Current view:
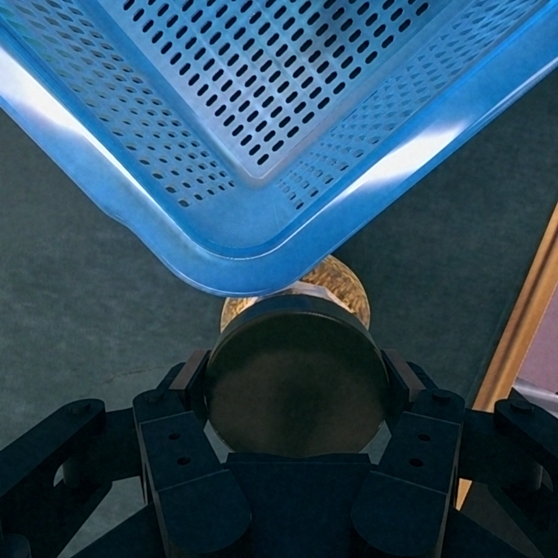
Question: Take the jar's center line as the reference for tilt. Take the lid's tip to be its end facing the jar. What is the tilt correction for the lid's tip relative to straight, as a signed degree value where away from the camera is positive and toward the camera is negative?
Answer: +3°
